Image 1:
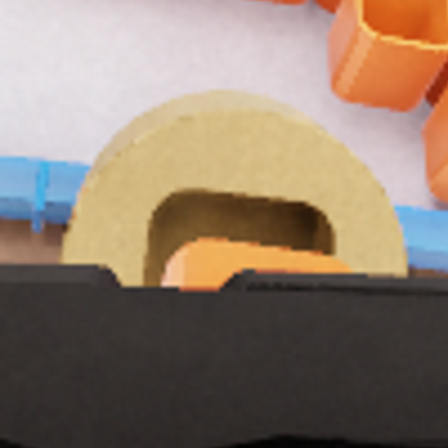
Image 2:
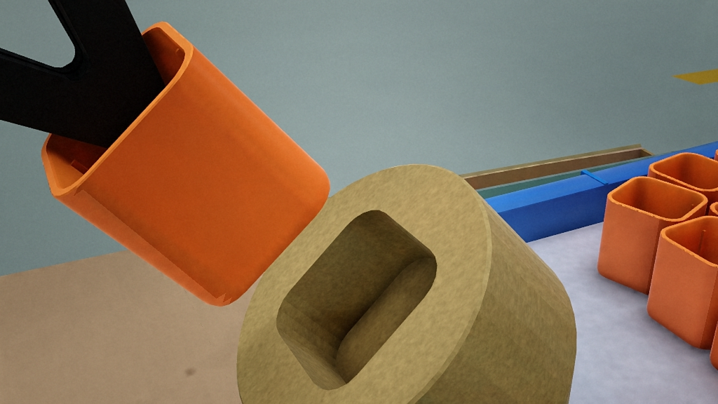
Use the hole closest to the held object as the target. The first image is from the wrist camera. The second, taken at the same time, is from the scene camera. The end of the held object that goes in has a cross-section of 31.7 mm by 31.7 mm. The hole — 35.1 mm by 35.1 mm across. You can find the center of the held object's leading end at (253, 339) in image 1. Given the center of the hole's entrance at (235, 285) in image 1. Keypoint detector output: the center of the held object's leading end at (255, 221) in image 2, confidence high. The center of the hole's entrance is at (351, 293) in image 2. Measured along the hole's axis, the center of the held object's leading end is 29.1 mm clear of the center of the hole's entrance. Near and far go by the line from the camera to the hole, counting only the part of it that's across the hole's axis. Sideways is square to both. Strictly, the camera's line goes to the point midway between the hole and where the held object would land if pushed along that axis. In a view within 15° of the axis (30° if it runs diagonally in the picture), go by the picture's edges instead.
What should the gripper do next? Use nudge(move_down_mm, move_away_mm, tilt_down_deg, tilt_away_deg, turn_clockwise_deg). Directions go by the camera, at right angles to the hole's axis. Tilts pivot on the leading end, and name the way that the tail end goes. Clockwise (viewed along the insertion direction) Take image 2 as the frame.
nudge(-0.3, 0.6, 1, -1, -1)

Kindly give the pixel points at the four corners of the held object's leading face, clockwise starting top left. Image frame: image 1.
(171, 232), (364, 259), (328, 438), (145, 415)

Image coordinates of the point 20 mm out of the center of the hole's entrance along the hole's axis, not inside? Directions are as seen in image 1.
(245, 319)

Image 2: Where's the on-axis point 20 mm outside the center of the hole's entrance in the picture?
(287, 244)

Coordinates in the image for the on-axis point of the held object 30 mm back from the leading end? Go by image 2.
(134, 121)

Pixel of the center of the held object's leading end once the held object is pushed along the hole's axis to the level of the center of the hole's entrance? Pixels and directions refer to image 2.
(351, 296)

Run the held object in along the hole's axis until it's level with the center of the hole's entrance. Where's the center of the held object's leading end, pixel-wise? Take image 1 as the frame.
(238, 287)
